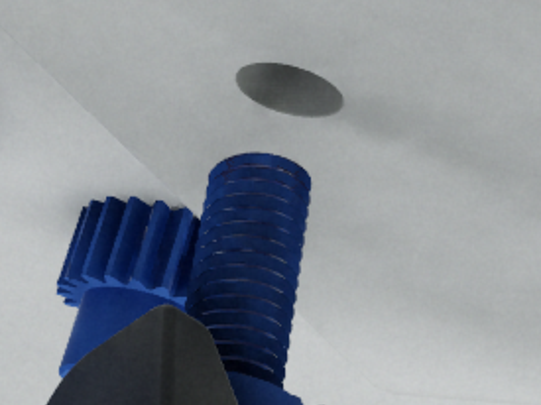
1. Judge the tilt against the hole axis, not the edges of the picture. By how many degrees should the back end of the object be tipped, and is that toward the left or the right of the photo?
6°, toward the left.
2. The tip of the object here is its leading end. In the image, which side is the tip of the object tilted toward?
Left
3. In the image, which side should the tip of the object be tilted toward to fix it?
Right
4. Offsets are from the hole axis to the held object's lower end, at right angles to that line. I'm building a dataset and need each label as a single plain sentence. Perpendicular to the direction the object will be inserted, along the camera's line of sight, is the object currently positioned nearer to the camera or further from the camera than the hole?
It is positioned nearer to the camera.
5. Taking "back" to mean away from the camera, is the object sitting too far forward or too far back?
too far forward
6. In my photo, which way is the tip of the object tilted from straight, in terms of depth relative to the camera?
Away from the camera
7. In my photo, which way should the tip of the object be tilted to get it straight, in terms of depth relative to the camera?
Toward the camera
